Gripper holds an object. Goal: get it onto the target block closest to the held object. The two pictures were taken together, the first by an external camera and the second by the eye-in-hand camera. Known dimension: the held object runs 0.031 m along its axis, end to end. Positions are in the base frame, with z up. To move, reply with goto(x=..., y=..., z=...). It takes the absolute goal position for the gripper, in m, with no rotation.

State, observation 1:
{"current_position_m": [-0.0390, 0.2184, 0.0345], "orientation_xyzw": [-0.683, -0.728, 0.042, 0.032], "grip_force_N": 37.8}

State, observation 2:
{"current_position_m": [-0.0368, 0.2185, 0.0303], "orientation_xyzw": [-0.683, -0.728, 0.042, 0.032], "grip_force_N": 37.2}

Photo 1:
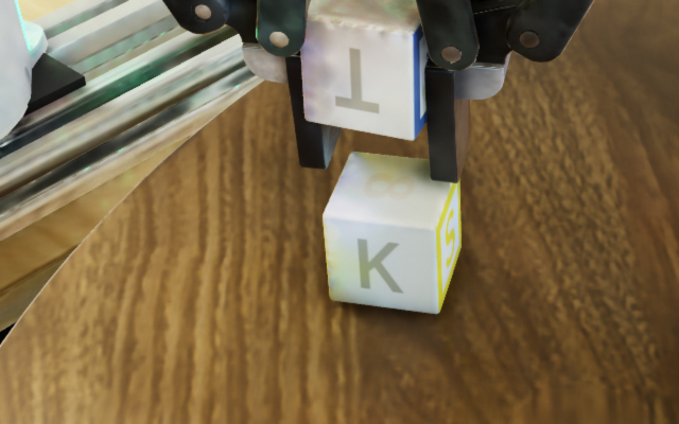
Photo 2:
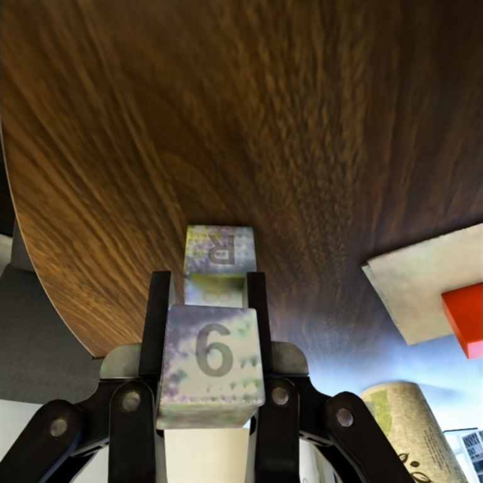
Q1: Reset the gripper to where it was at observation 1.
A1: goto(x=-0.0390, y=0.2184, z=0.0345)
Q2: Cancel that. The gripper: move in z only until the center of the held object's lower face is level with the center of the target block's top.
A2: goto(x=-0.0368, y=0.2185, z=0.0114)
